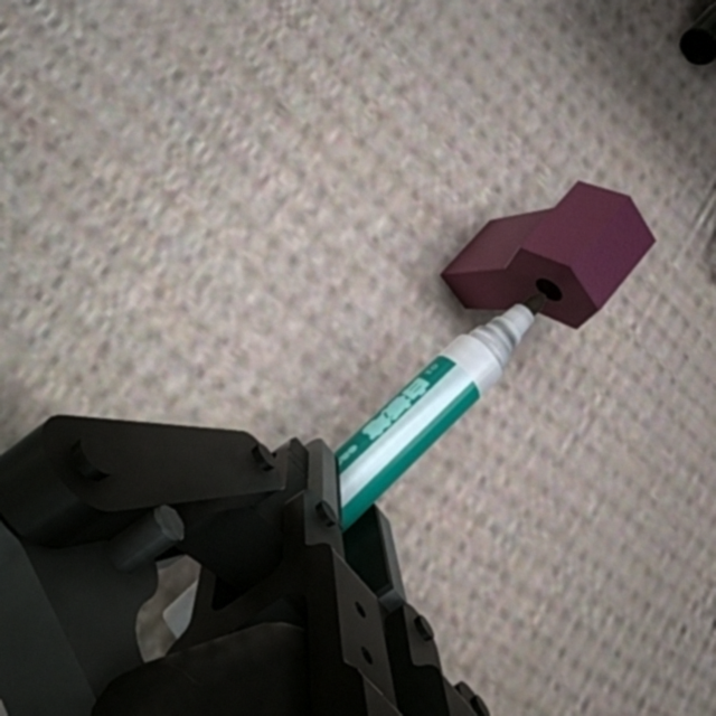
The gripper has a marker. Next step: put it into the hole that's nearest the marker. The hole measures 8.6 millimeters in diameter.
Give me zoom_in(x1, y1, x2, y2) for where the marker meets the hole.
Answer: zoom_in(450, 240, 580, 370)
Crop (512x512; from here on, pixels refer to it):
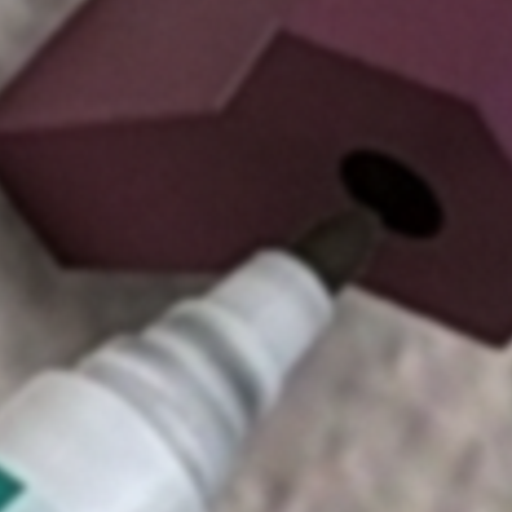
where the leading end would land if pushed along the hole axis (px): [391, 190]
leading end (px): [370, 215]
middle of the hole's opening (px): [391, 194]
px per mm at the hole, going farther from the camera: 7.3
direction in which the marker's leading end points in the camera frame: [0.72, -0.64, 0.27]
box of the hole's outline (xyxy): [339, 149, 443, 238]
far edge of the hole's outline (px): [371, 217]
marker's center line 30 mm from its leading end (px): [85, 488]
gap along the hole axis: 2.7 mm
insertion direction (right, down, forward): [0.65, -0.71, 0.28]
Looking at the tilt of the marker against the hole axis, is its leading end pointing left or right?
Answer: right
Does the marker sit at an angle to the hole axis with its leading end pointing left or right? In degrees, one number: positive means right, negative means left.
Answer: 5
